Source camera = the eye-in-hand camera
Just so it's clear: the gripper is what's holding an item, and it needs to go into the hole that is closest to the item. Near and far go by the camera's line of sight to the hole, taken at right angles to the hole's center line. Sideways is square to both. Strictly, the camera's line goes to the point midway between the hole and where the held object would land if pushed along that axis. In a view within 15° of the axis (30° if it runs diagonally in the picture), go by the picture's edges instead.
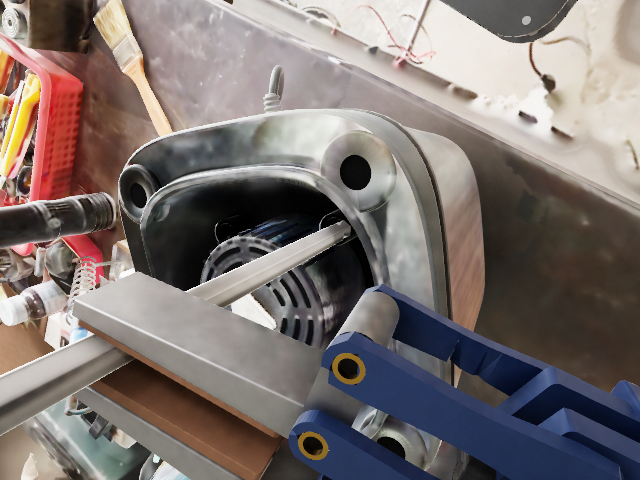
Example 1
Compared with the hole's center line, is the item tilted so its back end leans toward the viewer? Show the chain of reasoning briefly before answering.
If it were straight, the item would be seen about 29° from end-on
It's seen about 22° from end-on
Its back end leans 29 - 22 = 7° toward the viewer, so its leading end points away from the viewer
=> Yes
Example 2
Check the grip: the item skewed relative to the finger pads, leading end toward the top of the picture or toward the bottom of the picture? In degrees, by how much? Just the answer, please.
0°
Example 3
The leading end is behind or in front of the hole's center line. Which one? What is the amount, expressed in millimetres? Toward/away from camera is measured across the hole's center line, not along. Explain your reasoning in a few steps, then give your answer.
Leading end at (344, 228), hole at (333, 230)
Gap along the axis ≈ 1.7 mm
Pushed straight in, it lands at (346, 227)
Its miss has a component of 12.0 px toward the viewer
Scale that way ≈ 1.48 px/mm
Offset = 12.0 / 1.48 = 8.1 mm
=> In front, 8.1 mm
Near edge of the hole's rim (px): (344, 224)
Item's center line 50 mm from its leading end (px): (310, 245)
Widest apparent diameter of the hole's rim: 25 px
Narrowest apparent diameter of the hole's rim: 22 px
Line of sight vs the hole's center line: 31°
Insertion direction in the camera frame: [0.48, -0.25, 0.84]
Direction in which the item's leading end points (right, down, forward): [0.38, -0.19, 0.91]
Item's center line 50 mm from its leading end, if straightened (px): (300, 251)
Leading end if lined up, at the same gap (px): (332, 230)
